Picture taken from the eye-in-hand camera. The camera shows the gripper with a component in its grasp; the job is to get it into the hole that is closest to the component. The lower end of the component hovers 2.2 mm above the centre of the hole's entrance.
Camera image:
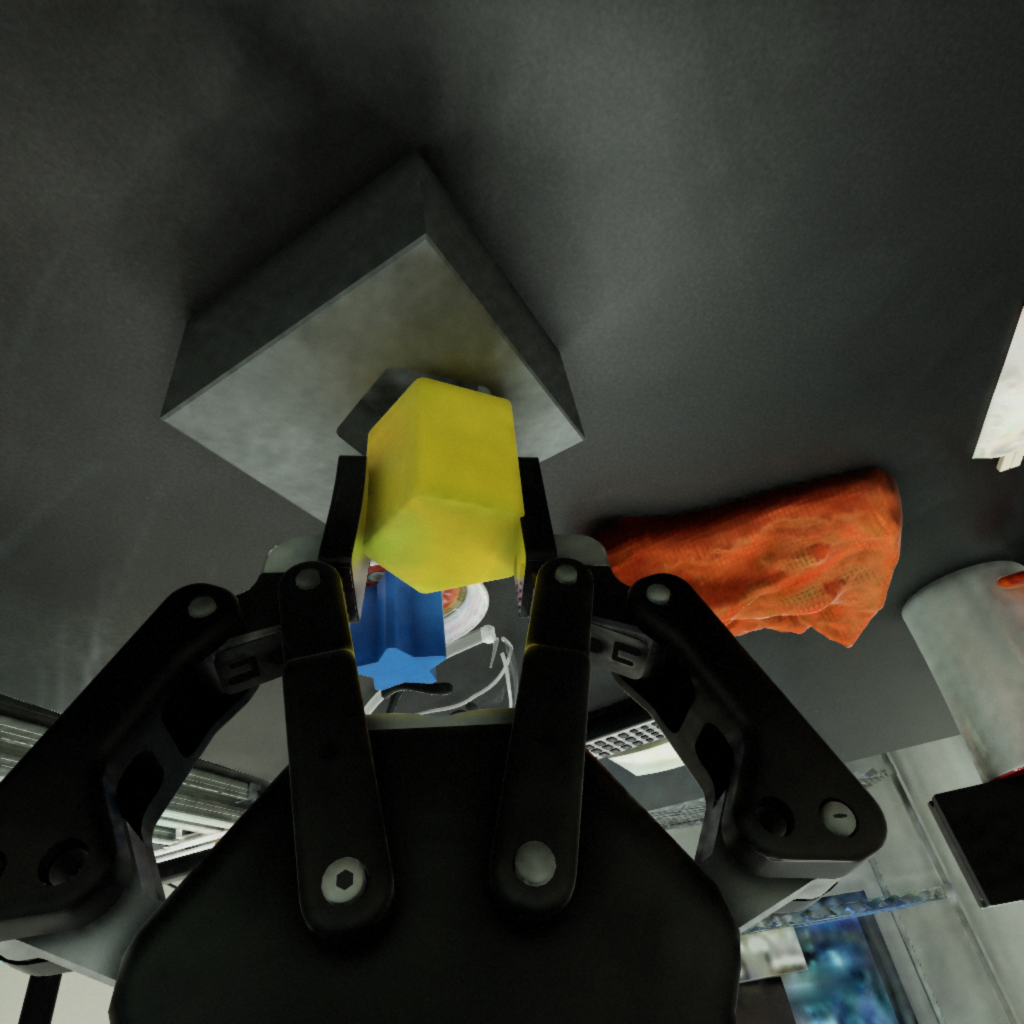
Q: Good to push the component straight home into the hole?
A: No. Swing the component's back end 4° right, pivoting on its leading end. Move the component 6.7 mm left. Then guide it straight in.
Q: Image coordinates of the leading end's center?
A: (445, 434)
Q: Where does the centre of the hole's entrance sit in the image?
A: (420, 429)
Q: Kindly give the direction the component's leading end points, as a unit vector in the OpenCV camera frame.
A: [-0.08, -0.77, 0.63]
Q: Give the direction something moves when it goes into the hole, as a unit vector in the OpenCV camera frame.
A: [-0.14, -0.78, 0.61]
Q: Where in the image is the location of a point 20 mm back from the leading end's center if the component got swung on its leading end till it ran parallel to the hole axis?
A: (451, 488)
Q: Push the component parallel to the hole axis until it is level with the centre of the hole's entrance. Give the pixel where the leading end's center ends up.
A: (444, 428)
